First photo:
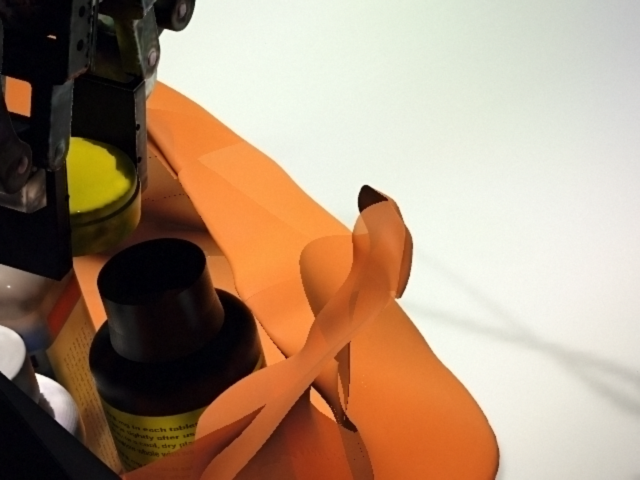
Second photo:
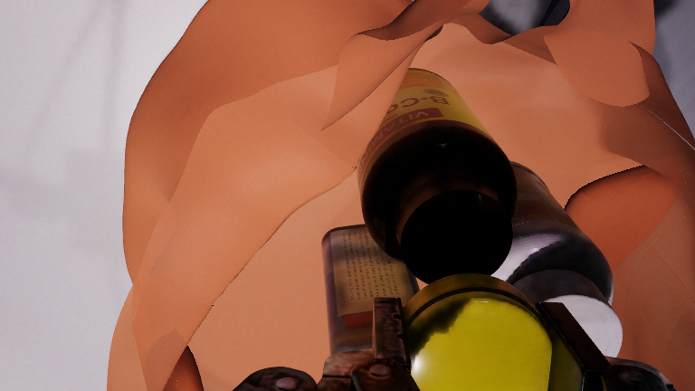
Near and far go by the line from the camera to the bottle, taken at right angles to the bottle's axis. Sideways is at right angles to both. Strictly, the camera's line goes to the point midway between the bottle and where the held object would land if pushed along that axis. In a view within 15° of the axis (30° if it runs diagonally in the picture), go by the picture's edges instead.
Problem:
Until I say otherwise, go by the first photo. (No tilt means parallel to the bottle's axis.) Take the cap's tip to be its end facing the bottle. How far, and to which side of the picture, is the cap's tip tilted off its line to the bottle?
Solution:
10° to the left
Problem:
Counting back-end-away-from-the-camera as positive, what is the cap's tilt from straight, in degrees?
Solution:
-3 degrees
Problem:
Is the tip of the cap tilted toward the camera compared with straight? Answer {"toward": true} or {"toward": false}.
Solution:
{"toward": false}
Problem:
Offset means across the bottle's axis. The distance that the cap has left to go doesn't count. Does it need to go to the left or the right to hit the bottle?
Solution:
right
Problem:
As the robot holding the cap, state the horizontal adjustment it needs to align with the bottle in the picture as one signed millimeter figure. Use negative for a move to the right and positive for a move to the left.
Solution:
-17 mm
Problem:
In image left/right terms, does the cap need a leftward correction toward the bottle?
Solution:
No
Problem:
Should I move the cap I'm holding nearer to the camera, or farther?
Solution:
I should move it nearer.
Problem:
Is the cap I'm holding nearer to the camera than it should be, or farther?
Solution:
It's farther than it should be.
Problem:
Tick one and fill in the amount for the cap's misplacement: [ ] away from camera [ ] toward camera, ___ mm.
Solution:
Away from camera, 12 mm
